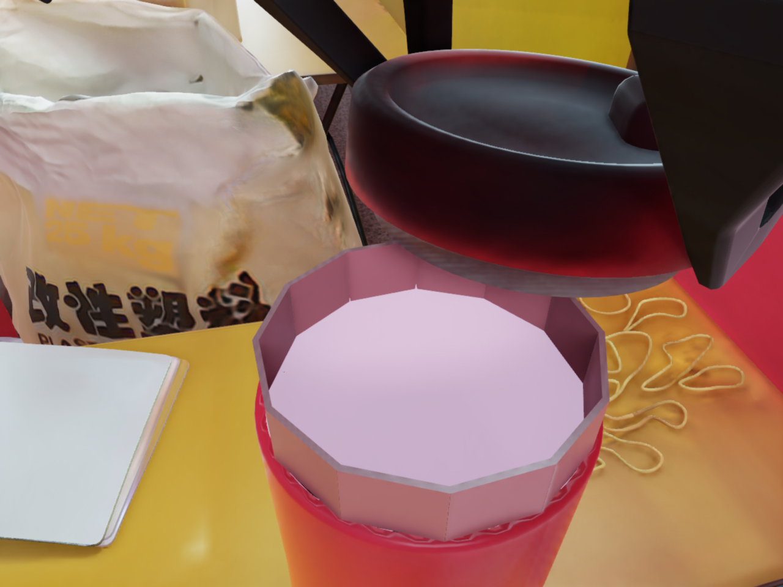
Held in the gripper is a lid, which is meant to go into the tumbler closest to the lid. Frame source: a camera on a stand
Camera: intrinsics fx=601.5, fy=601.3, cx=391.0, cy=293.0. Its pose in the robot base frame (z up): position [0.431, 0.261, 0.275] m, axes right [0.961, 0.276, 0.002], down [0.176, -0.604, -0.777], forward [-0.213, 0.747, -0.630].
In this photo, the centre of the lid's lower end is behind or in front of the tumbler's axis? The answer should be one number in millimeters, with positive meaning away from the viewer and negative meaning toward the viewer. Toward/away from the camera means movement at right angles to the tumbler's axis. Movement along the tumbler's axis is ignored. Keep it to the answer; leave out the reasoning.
+28.0
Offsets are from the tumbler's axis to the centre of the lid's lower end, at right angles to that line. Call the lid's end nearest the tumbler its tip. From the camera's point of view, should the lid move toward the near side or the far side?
Toward the near side.
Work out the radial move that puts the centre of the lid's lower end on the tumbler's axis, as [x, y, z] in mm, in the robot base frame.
[-15.3, -29.6, 0.0]
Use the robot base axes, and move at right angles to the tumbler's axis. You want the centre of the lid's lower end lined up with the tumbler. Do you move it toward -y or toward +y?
-y
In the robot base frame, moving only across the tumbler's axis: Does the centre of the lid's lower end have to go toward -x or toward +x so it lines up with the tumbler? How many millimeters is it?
15.3 mm -x
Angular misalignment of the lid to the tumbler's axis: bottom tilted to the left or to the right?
Left
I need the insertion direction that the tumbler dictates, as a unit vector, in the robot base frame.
[0.00, 0.00, -1.00]
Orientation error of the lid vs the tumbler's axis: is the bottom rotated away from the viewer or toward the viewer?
Toward
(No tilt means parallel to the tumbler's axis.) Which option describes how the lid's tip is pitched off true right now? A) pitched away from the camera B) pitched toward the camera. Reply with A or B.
B
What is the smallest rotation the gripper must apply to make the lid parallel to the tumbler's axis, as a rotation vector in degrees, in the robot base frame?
[6, -3, 0]
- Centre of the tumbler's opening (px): (430, 336)
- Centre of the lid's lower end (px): (525, 211)
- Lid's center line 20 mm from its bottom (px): (545, 128)
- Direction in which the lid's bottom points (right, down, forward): [-0.09, 0.82, 0.56]
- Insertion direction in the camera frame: [0.00, 0.78, 0.63]
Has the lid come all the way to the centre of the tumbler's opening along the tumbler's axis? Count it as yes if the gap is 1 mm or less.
No
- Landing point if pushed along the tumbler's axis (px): (516, 271)
